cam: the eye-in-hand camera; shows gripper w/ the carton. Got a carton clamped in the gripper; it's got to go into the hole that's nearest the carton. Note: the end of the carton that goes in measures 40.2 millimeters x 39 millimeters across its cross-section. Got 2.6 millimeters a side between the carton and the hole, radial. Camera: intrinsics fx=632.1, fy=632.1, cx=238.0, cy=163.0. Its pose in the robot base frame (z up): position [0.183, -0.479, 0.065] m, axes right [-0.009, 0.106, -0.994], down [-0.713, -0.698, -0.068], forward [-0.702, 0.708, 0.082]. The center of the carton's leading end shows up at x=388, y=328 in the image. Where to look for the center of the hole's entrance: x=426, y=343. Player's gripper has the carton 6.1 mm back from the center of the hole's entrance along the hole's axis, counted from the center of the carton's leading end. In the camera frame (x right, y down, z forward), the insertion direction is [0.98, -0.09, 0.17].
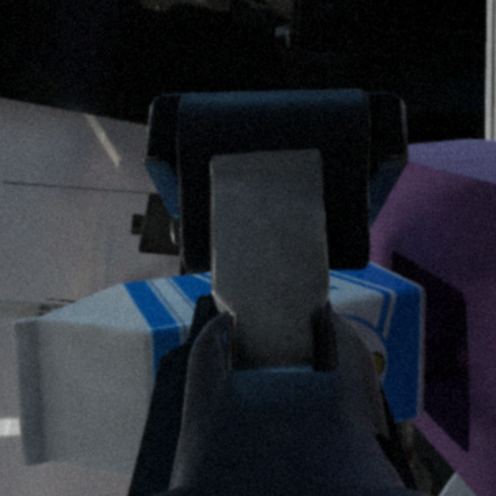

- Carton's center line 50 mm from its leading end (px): x=233, y=356
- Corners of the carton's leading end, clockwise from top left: x=356, y=251, x=429, y=287, x=426, y=417, x=355, y=361
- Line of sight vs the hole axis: 66°
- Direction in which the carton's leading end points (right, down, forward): [0.94, -0.07, 0.34]
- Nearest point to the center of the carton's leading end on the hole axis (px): x=406, y=346
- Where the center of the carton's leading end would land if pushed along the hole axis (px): x=407, y=325
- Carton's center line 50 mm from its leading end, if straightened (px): x=226, y=352
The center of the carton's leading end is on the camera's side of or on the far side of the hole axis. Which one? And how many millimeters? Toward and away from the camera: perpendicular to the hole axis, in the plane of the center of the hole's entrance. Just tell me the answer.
Far side, 10.9 mm
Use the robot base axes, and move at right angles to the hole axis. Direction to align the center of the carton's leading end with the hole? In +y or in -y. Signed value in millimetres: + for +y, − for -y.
-9.7
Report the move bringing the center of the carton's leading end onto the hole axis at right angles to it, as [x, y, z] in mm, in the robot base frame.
[6.8, -9.7, -3.4]
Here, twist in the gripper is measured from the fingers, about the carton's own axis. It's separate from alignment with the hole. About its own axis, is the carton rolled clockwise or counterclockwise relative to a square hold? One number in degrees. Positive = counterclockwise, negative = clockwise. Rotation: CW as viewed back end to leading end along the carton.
-5
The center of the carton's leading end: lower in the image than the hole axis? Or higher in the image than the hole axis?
Higher
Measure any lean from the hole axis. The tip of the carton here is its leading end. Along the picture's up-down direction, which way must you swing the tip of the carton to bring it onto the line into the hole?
Downward
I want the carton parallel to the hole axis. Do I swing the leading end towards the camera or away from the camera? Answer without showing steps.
Towards
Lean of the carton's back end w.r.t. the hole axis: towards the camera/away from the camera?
Towards
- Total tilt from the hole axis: 10°
